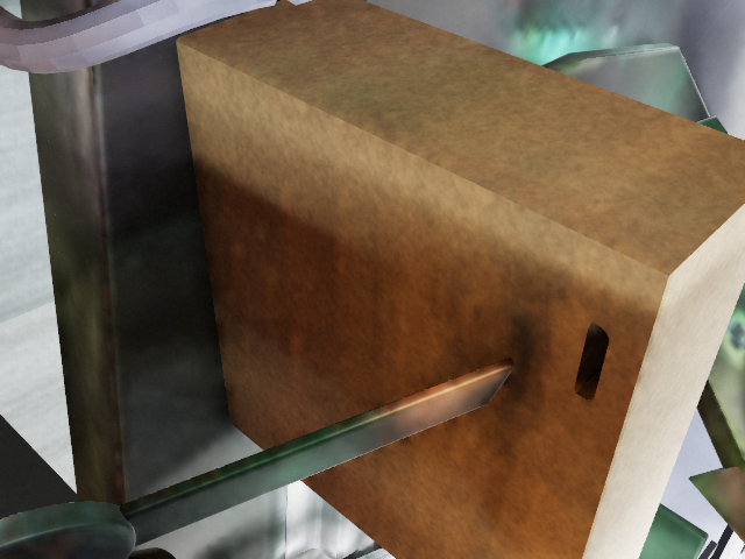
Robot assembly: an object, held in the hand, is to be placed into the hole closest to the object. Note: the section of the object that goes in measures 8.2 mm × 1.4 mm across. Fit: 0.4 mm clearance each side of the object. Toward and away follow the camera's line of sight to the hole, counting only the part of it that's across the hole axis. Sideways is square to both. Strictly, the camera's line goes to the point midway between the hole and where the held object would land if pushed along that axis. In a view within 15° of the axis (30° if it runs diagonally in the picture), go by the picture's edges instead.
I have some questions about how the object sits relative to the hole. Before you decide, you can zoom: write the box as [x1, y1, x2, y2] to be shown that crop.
[240, 99, 700, 559]
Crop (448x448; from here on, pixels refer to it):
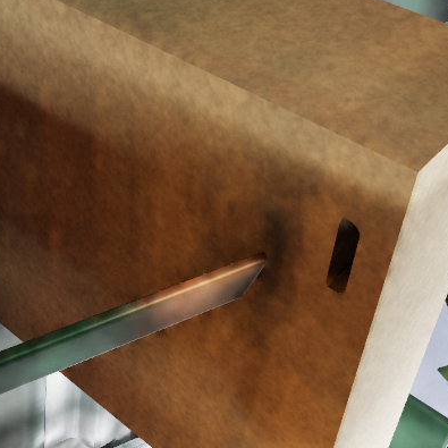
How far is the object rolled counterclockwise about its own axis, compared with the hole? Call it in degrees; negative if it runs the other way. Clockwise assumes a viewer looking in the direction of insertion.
-19
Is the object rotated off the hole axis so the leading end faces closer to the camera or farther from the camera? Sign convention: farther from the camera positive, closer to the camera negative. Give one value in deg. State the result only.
-5
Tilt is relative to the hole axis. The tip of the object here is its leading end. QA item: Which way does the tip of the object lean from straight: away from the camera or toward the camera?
The tip leans 5° toward the camera.
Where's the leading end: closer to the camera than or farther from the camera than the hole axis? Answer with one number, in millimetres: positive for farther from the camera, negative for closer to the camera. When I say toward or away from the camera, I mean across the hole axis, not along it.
8
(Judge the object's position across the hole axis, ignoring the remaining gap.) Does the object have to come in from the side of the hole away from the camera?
Yes
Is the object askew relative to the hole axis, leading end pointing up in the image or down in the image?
Down
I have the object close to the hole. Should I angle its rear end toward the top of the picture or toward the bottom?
Bottom
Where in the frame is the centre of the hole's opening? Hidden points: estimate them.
[342, 257]
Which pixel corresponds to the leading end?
[256, 273]
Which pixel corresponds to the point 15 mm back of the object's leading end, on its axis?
[122, 328]
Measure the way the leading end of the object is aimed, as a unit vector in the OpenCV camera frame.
[0.87, -0.28, 0.42]
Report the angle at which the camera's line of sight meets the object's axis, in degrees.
59
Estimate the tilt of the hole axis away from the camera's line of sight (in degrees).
47
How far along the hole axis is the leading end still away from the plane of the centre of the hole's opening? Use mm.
3 mm
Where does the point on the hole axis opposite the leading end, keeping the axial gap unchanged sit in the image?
[326, 273]
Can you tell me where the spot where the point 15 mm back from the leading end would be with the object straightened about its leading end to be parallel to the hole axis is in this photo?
[154, 364]
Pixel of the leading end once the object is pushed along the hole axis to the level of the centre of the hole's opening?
[272, 259]
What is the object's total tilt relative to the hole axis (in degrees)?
17
